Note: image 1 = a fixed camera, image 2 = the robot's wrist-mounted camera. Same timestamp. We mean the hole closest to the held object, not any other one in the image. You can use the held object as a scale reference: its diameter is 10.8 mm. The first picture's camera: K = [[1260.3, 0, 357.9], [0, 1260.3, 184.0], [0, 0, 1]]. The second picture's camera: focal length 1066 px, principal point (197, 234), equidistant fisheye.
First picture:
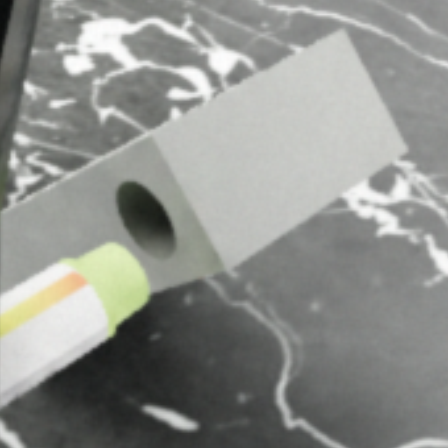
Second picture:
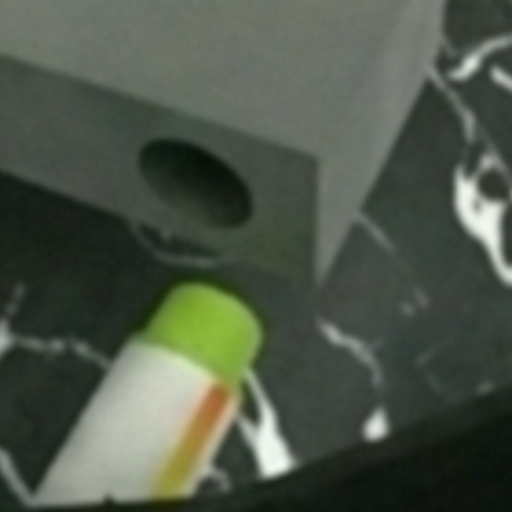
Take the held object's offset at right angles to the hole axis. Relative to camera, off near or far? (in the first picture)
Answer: Near
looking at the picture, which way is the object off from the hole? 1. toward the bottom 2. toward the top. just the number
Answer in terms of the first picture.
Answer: 1
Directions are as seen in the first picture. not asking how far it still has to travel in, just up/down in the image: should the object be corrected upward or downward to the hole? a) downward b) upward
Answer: b
